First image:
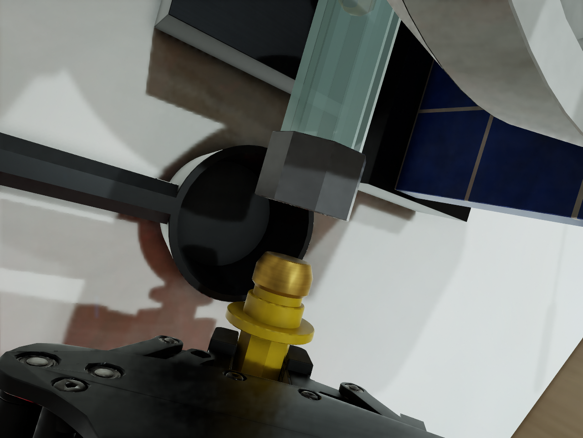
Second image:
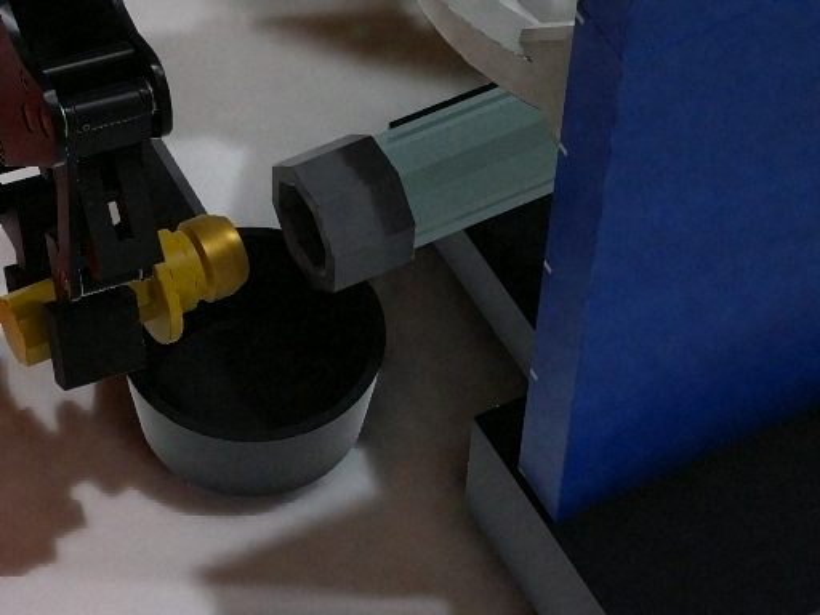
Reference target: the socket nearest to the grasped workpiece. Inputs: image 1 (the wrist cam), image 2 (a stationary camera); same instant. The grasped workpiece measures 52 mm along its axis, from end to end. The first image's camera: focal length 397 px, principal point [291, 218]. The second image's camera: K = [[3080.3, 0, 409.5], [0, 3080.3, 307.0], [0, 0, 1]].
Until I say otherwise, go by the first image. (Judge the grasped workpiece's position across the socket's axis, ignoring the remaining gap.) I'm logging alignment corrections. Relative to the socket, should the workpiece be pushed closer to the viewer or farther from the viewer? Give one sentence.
It should be pushed farther from the viewer.
